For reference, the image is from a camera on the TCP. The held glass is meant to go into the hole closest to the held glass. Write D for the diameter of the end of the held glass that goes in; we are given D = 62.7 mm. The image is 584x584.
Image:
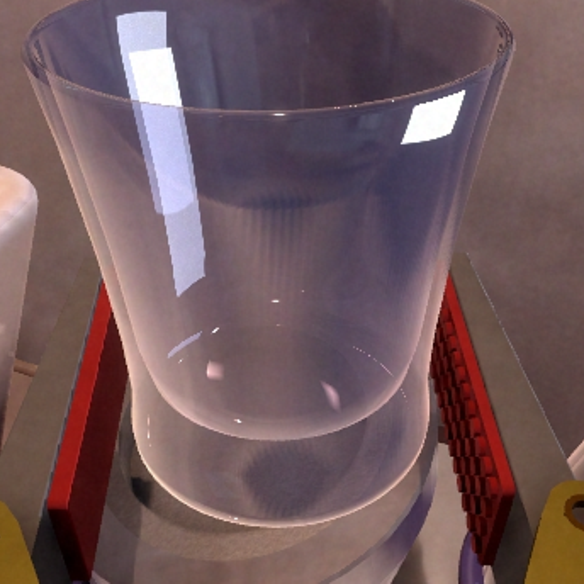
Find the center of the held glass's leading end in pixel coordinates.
(281, 411)
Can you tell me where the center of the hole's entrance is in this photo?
(241, 417)
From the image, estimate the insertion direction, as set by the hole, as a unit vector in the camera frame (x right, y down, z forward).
[0.12, 0.74, 0.66]
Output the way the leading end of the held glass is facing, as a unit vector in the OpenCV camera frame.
[0.00, 0.84, 0.54]
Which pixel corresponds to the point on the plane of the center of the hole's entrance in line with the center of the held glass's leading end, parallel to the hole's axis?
(295, 471)
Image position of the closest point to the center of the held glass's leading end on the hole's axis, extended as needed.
(223, 357)
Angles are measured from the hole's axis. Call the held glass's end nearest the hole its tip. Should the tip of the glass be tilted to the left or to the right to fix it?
The tip should be tilted to the right.
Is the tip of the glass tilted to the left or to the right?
The tip is tilted to the left.
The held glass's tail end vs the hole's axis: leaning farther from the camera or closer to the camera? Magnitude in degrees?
6.4° farther
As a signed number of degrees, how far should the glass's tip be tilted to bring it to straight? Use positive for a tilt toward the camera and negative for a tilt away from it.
-6.4°
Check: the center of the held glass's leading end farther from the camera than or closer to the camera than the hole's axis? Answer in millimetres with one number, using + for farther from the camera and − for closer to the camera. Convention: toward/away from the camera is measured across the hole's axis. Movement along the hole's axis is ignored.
-20.3
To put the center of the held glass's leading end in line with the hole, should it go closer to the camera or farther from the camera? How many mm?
20.3 mm farther
